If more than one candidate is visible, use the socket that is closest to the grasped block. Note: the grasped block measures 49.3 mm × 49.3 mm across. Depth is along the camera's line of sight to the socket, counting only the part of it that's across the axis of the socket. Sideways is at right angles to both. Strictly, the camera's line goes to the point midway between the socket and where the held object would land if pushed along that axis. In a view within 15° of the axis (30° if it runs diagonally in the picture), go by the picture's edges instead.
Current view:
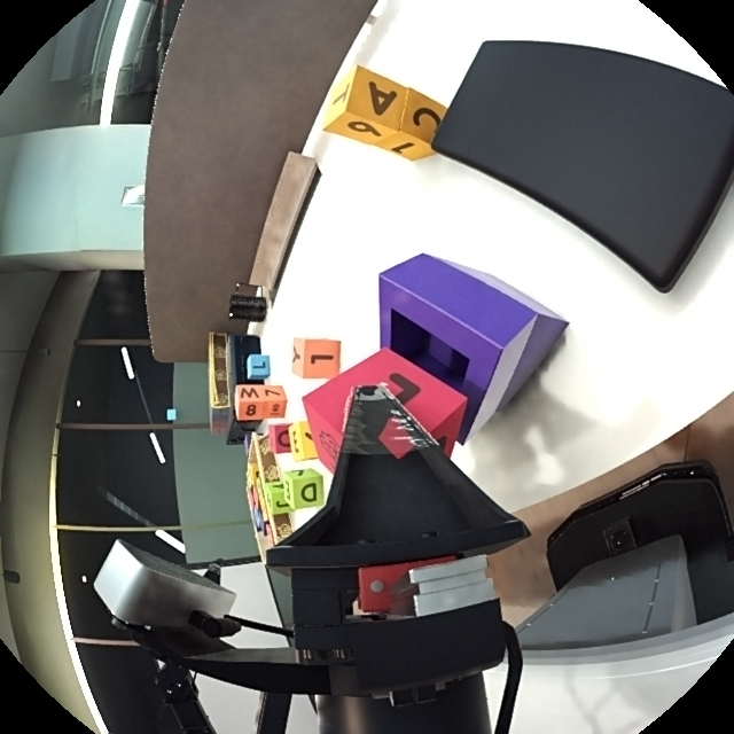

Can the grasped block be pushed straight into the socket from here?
No. Tilt the grasped block's rear end 4.7° farther from the camera, pivoting on its leading end. Roll it 5.7° clockwise, as seen from its rear end. Shift the grasped block 15 mm up in the image and 1 mm farther from the camera. Then slide it straight in.
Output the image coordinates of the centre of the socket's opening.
(423, 366)
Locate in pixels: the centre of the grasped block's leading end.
(419, 406)
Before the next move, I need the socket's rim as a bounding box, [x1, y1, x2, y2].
[389, 307, 470, 420]
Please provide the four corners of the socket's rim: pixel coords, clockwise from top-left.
(391, 307), (470, 359), (451, 420), (389, 371)
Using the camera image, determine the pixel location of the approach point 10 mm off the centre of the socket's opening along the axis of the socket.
(410, 376)
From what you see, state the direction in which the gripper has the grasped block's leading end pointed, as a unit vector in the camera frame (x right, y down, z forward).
[0.74, -0.46, 0.48]
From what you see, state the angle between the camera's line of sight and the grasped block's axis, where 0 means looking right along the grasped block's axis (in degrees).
57.4
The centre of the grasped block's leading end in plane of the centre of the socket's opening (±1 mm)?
no
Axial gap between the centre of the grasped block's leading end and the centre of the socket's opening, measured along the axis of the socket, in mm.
17 mm
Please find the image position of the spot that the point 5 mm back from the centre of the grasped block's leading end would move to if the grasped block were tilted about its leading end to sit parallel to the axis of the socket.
(412, 412)
